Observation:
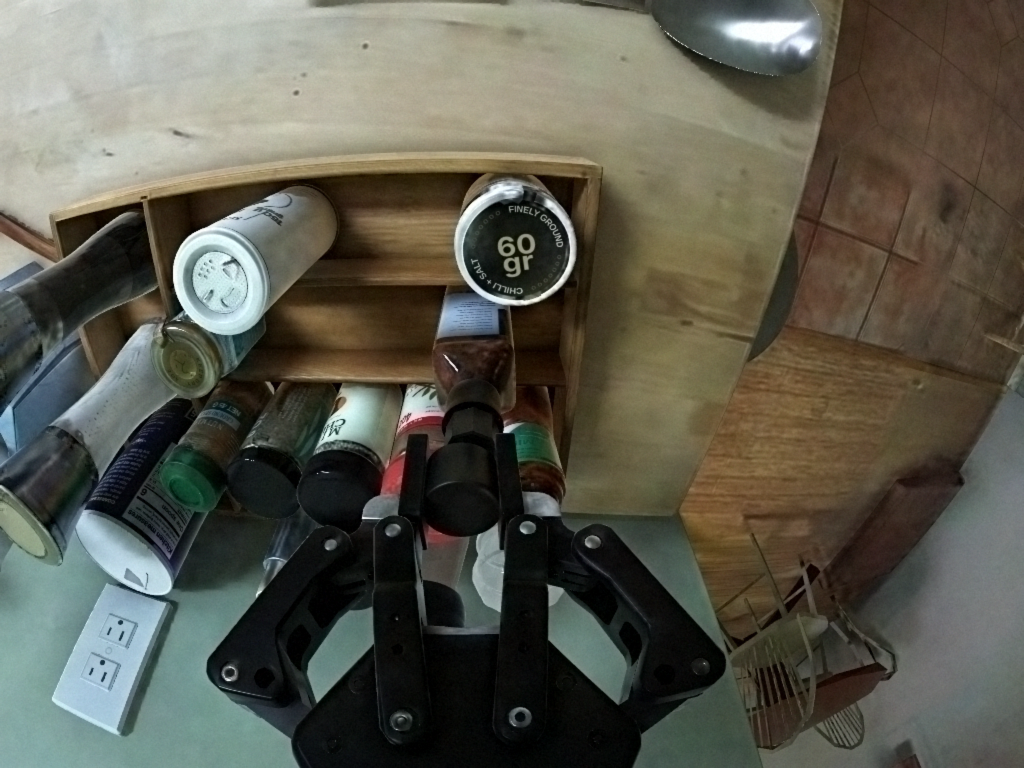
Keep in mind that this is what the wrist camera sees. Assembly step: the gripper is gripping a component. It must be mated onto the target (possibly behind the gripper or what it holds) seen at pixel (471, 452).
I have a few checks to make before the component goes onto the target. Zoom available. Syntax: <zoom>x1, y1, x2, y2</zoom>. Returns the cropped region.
<zoom>390, 360, 560, 530</zoom>
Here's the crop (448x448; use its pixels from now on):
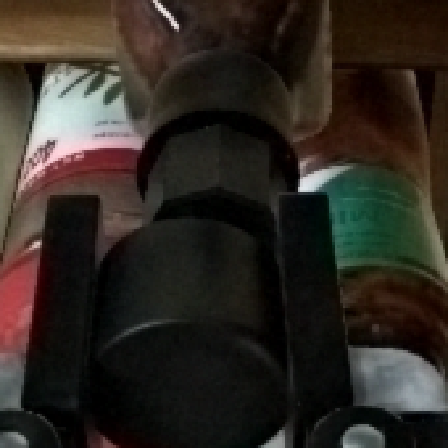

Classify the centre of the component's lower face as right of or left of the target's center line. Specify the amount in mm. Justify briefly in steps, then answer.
Leading end at x=189, y=292, target at x=213, y=244
Gap along the axis ≈ 15.0 mm
Pushed straight on, it lands at x=193, y=223
Its miss has a component of 21.4 px left
Scale that way ≈ 6.84 px/mm
Offset = 21.4 / 6.84 = 3.1 mm
Answer: 3.1 mm left

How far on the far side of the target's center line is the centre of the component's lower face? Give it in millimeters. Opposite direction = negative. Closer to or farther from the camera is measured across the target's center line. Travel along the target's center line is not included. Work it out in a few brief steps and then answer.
Leading end at x=189, y=292, target at x=213, y=244
Gap along the axis ≈ 15.0 mm
Pushed straight on, it lands at x=193, y=223
Its miss has a component of 20.5 px closer to the camera
Scale that way ≈ 5.27 px/mm
Offset = 20.5 / 5.27 = 3.9 mm
Answer: -3.9

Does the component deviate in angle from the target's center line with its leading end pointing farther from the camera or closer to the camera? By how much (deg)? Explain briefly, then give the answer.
If it were straight, the component would be seen about 42° from end-on
It's seen about 41° from end-on
Its rear end leans 42 - 41 = 1° closer to the camera, so its leading end points farther from the camera
Answer: 1° farther

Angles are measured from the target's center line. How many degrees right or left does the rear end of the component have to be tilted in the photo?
2° left.

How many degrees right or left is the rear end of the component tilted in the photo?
2° right.
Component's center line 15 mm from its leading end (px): x=189, y=369
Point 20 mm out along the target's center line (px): x=210, y=339
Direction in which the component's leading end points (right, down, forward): [-0.08, -0.51, 0.86]
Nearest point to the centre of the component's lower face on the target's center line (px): x=211, y=314
